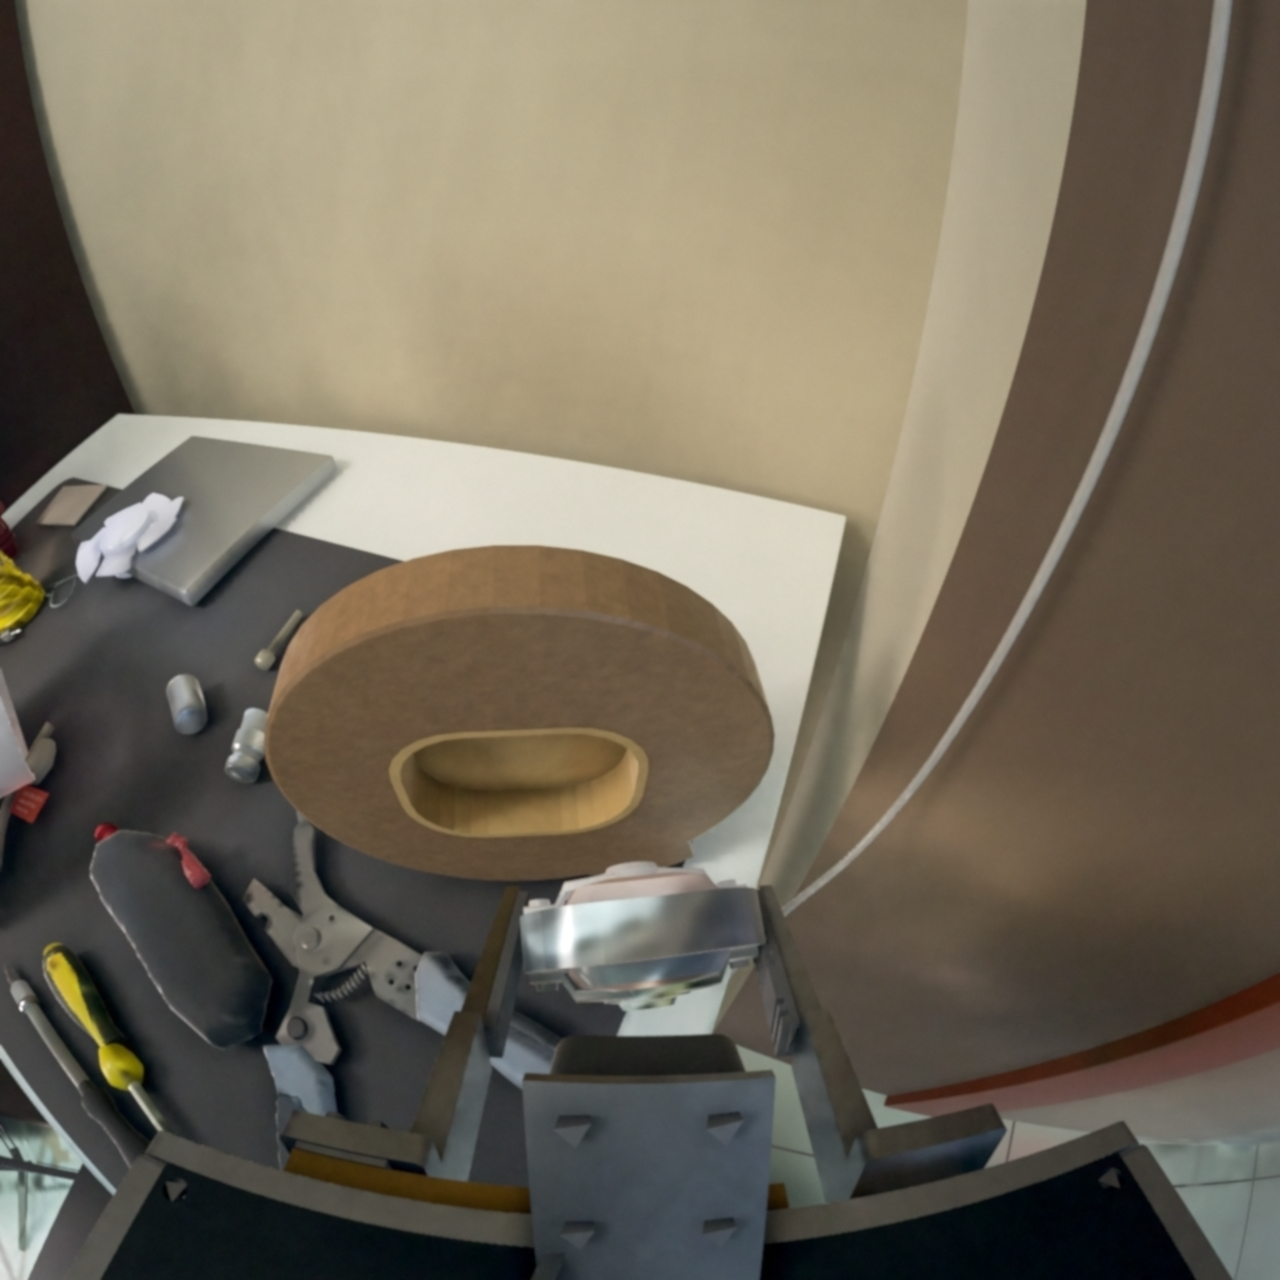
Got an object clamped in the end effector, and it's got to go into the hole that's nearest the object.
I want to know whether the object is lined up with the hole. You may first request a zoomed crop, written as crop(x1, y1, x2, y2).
crop(360, 520, 1010, 1170)
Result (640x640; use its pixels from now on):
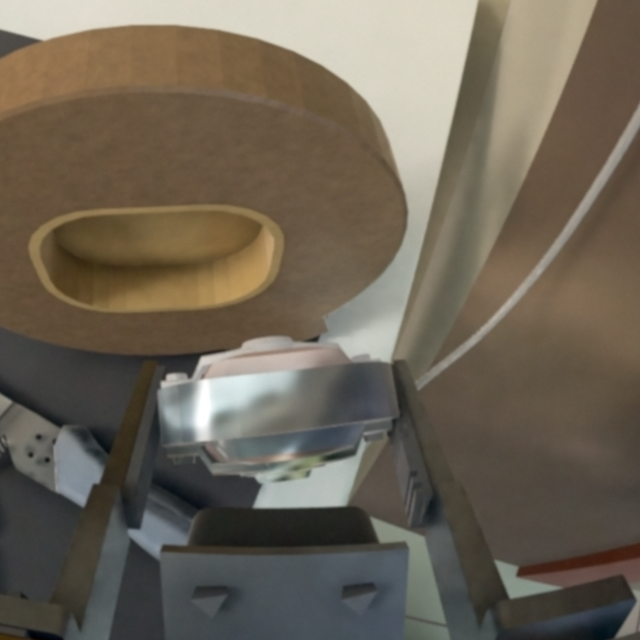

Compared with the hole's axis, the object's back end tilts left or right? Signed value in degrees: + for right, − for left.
0.5

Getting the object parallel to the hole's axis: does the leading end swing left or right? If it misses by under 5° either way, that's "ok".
ok

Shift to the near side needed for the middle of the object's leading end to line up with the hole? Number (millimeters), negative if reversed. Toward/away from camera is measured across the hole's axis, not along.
5

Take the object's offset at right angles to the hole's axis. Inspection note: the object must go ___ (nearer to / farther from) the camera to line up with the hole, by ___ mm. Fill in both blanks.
Nearer to, 5 mm

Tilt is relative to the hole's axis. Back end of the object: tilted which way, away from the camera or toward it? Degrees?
Away from the camera, 11.5°

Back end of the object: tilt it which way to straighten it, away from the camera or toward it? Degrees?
Toward the camera, 11.5°

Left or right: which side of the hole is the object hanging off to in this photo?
right

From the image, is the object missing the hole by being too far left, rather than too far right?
No

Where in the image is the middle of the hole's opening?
(158, 266)

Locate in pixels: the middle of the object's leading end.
(266, 341)

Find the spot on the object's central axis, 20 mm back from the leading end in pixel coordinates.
(276, 413)

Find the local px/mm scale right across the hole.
3.5

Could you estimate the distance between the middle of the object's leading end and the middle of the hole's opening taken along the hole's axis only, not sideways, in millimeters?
23

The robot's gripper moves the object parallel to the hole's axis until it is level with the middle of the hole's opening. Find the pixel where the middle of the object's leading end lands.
(257, 266)

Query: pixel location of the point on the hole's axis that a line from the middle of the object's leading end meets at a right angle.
(161, 343)
